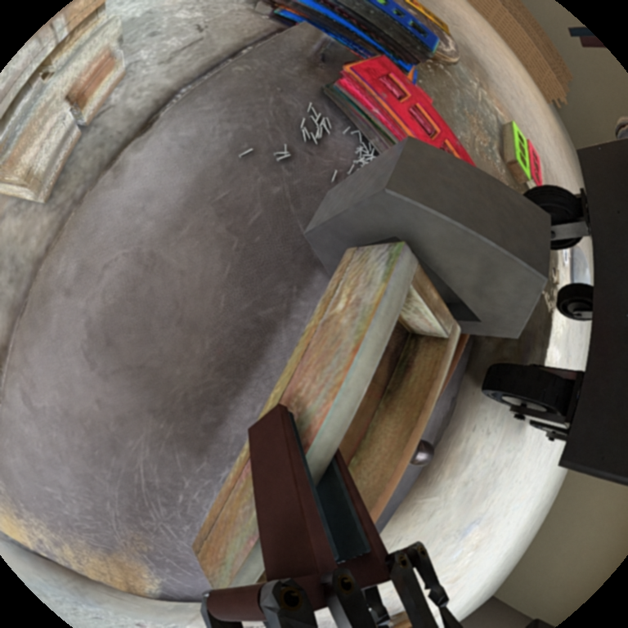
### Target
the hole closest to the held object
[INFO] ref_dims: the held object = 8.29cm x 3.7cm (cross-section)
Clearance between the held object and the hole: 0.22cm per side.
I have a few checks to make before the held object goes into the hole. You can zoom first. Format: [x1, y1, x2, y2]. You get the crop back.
[210, 170, 540, 500]
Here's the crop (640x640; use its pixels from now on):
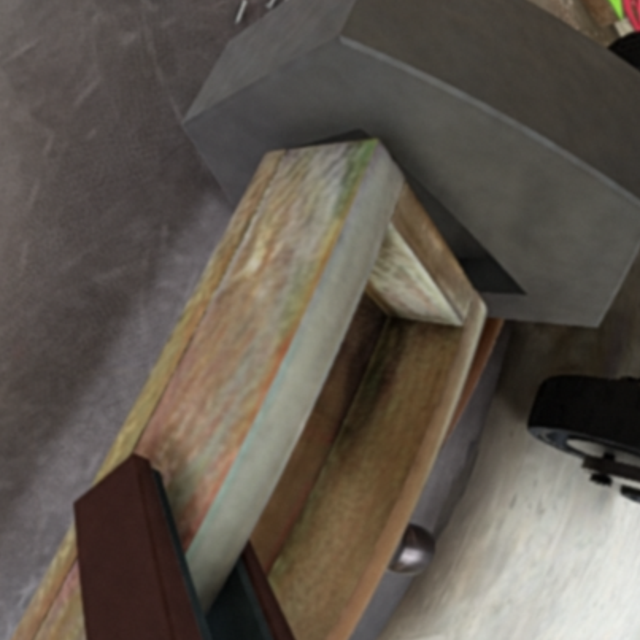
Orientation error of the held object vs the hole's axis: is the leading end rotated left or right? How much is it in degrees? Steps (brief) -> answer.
Leading end at (392, 237)
50 mm back along its center line: (327, 394)
If it were straight, that would be at (327, 396)
The difference has a component of 0.3 px right
At about 3.67 px/mm, that's 0.3 / 3.67 = 0.1 mm
Its tail end leans asin(0.1 / 50) = 0° that way
Answer: 0°
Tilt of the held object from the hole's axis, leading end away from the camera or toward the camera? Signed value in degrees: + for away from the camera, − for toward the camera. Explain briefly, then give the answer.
If it were straight, the held object would be seen about 67° from end-on
It's seen about 63° from end-on
Its tail end leans 67 - 63 = 4° toward the camera, so its leading end points away from the camera
Answer: 4
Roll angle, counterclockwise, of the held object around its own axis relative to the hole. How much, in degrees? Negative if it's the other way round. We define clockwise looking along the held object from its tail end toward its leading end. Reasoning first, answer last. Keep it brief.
Across its leading end, its midline runs from (343, 235) to (447, 239)
Matched to the hole, that would run from (350, 242) to (441, 231)
So it's rolled about 12° clockwise
Answer: -12
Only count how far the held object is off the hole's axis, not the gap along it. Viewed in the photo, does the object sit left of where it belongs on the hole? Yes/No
Yes
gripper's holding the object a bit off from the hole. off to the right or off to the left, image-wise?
to the left
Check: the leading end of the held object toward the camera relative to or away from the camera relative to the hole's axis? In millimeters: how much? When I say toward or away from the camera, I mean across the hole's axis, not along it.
Toward, 5.0 mm
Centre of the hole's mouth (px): (409, 227)
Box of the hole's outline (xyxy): [267, 127, 527, 295]
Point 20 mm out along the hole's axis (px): (387, 285)
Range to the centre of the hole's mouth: 16.6 cm
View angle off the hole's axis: 66°
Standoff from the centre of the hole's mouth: 7.2 mm
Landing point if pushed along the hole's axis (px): (400, 216)
